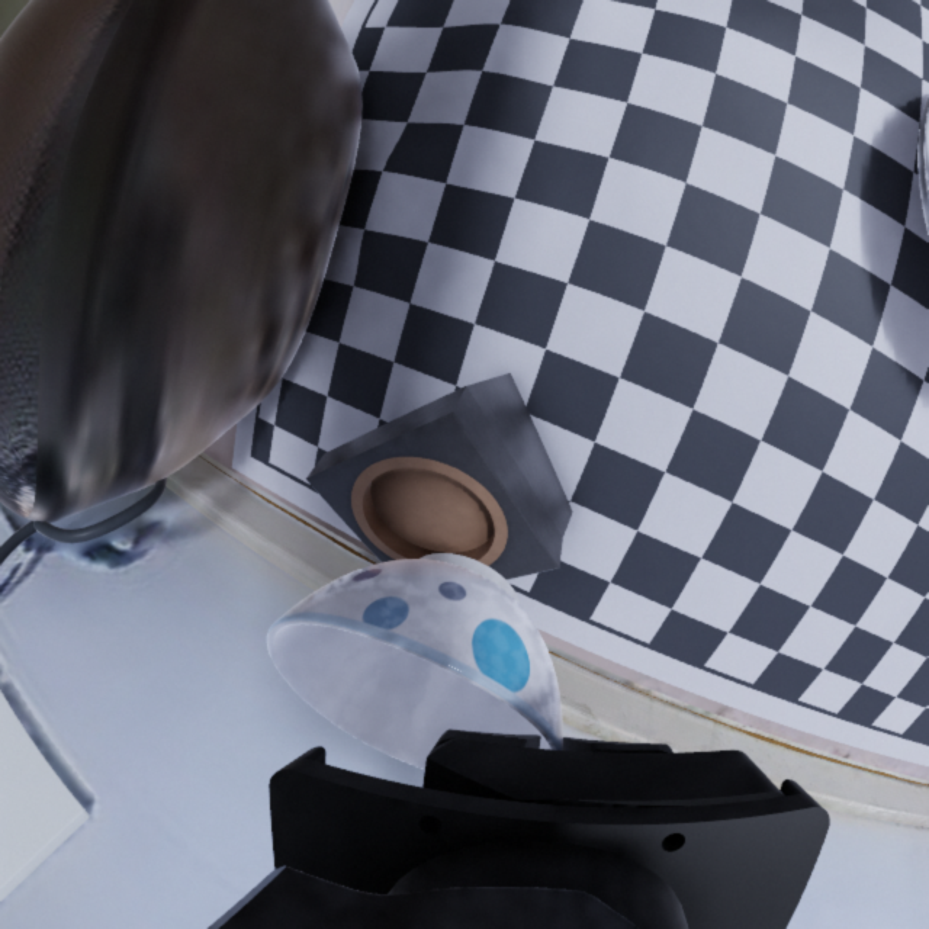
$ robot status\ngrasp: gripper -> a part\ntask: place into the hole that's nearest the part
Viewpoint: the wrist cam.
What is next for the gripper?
Tilt the part's tail end 6.9° right, pivoting on its leading end. Move the part 27 mm left. Then push it straight in.
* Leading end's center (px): (463, 594)
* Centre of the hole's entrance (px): (426, 522)
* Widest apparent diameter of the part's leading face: 117 px
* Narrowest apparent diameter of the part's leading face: 68 px
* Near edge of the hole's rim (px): (440, 473)
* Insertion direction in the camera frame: [0.23, -0.61, 0.76]
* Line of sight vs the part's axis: 54.4°
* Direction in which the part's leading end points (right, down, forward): [0.34, -0.55, 0.76]
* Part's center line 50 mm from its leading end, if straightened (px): (432, 695)
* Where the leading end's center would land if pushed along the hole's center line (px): (478, 541)
